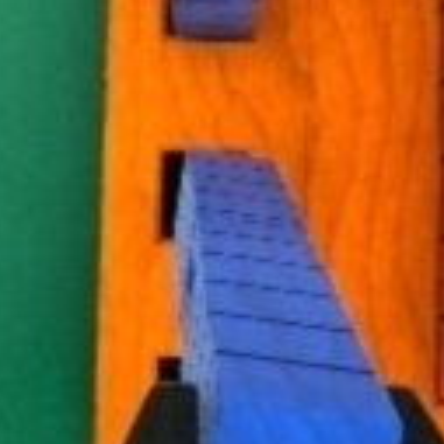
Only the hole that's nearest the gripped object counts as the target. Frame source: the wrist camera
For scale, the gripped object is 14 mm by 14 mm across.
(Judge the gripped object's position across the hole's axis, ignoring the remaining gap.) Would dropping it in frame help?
No
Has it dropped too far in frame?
Yes
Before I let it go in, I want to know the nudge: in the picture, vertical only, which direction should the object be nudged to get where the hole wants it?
Up
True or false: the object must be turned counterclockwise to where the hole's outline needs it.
True
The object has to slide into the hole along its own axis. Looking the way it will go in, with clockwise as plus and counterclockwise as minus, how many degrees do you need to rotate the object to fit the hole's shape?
-7°
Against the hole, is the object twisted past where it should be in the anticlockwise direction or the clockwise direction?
clockwise
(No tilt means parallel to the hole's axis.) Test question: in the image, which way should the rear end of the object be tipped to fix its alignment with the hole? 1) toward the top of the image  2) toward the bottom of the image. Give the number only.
1
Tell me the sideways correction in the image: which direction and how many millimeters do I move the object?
Left, 2.9 mm
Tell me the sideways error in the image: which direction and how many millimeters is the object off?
Right, 2.9 mm
